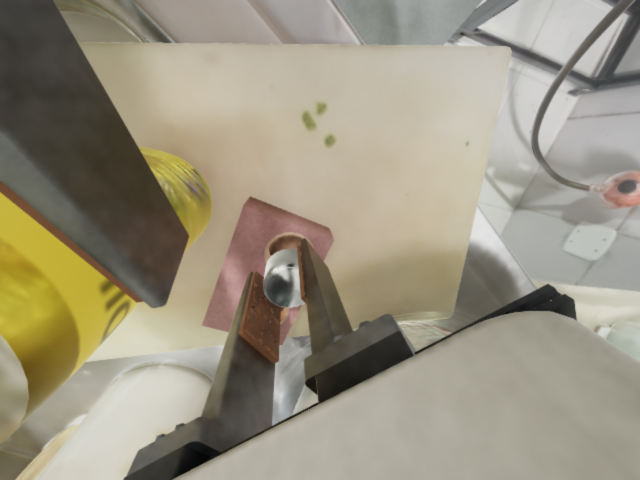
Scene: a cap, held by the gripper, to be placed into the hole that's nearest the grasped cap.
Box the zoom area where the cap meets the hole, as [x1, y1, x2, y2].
[240, 200, 340, 300]
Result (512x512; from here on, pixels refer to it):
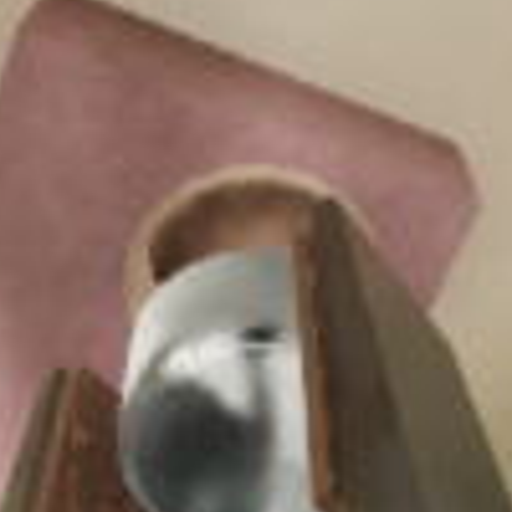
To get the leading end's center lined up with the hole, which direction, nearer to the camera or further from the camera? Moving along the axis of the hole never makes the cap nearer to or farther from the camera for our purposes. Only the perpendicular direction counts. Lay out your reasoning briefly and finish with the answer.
Leading end at (254, 356), hole at (256, 285)
Gap along the axis ≈ 15.7 mm
Pushed straight in, it lands at (254, 300)
Its miss has a component of 14.9 px further from the camera
Scale that way ≈ 6.65 px/mm
Offset = 14.9 / 6.65 = 2.2 mm
Answer: nearer
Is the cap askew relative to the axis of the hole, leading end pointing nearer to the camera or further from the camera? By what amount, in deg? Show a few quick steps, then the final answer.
Leading end at (254, 356)
20 mm back along its center line: (255, 455)
If it were straight, that would be at (253, 445)
The difference has a component of 10.3 px further from the camera
At about 7.84 px/mm, that's 10.3 / 7.84 = 1.3 mm
Its rear end leans asin(1.3 / 20) = 4° that way, so its leading end points nearer to the camera
Answer: nearer, 4°
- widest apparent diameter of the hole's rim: 230 px
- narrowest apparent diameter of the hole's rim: 205 px
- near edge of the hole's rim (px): (256, 178)
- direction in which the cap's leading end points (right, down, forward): [-0.12, -0.43, 0.89]
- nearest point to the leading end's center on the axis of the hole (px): (255, 340)
